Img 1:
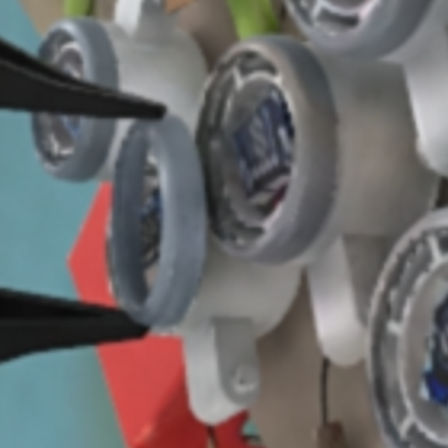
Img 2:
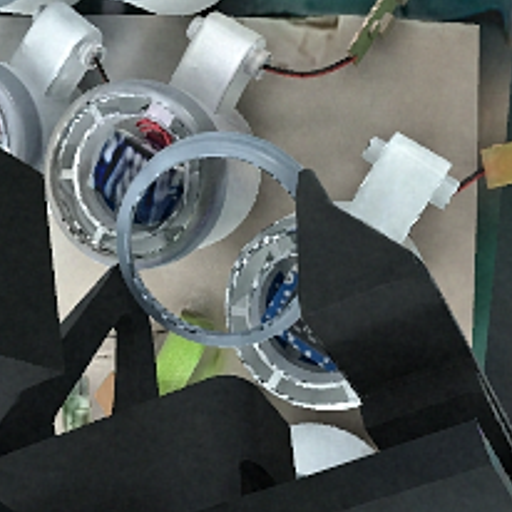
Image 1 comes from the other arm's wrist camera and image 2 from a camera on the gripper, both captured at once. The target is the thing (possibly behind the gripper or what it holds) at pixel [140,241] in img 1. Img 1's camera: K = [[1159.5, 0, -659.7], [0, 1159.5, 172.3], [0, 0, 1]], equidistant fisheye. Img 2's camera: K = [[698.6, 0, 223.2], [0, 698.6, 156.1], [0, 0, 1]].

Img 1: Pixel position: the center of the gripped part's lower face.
(170, 220)

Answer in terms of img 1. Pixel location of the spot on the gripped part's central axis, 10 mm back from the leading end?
(139, 220)

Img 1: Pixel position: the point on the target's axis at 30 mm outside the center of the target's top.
(58, 237)

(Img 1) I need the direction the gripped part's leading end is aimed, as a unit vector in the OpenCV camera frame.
[0.93, 0.00, -0.36]

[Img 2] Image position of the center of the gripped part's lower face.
(224, 236)

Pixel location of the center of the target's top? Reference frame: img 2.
(312, 319)

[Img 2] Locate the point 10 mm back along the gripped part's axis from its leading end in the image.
(217, 246)

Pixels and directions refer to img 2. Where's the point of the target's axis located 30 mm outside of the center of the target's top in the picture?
(286, 350)

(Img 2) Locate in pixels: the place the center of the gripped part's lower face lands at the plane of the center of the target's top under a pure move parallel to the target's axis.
(233, 232)

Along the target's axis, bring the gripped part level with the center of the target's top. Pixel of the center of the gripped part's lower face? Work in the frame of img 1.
(193, 221)

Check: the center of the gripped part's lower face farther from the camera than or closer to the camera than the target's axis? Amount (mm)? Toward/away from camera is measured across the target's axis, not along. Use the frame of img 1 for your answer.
33 mm closer

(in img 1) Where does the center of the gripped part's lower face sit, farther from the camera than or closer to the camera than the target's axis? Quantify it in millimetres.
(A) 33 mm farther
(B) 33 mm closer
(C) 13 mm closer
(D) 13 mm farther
B

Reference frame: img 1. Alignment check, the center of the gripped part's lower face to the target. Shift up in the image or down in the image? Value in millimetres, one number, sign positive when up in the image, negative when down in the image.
-7

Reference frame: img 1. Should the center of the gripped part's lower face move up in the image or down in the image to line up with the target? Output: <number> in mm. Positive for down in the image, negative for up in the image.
+7

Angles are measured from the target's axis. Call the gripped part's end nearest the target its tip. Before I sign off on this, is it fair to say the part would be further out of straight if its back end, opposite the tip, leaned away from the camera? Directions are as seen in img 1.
Yes

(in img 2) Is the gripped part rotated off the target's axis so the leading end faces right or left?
Left

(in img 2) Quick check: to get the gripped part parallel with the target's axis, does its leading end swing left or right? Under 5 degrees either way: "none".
Right
